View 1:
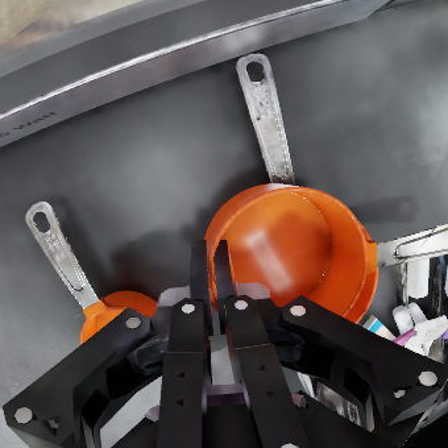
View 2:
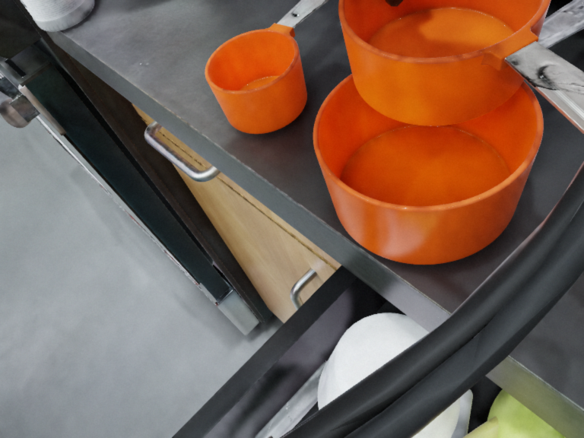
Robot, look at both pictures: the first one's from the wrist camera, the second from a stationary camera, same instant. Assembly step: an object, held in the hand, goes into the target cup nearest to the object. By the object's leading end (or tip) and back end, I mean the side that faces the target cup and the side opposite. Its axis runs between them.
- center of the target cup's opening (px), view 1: [306, 281]
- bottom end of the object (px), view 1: [271, 251]
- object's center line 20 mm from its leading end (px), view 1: [283, 262]
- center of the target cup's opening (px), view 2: [421, 119]
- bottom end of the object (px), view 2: [436, 63]
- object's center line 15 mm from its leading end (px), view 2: [437, 33]
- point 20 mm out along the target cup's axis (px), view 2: [421, 80]
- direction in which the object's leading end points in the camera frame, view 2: [0.23, 0.50, 0.84]
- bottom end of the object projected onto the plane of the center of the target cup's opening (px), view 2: [436, 72]
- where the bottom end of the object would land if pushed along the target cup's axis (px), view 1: [269, 249]
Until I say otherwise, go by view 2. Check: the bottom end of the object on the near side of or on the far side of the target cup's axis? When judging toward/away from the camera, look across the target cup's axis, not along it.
far side
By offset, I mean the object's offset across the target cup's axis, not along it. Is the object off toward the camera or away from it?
away
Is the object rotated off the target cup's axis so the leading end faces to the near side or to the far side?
far side
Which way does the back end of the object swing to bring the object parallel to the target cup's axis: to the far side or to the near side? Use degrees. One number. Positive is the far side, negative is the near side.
3
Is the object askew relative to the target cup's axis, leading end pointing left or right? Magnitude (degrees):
0°
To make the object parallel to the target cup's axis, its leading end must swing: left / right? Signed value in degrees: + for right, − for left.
0
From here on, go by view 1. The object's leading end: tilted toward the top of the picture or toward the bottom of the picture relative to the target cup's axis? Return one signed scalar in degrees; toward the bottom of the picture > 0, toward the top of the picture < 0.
-2
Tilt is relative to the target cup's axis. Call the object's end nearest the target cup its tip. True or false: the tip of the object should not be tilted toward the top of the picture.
True
